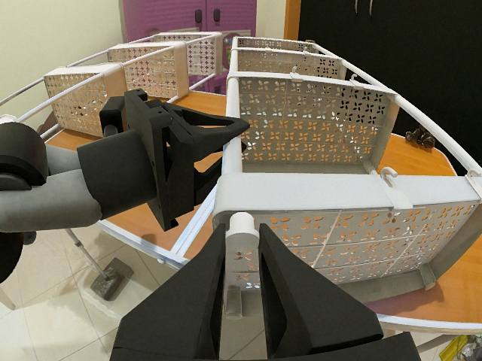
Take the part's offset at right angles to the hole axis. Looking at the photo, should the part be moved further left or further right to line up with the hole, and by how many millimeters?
Further left, 6.6 mm
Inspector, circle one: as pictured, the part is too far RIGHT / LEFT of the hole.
Right
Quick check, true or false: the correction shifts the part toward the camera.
False
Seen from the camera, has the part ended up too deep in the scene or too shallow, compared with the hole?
Too shallow
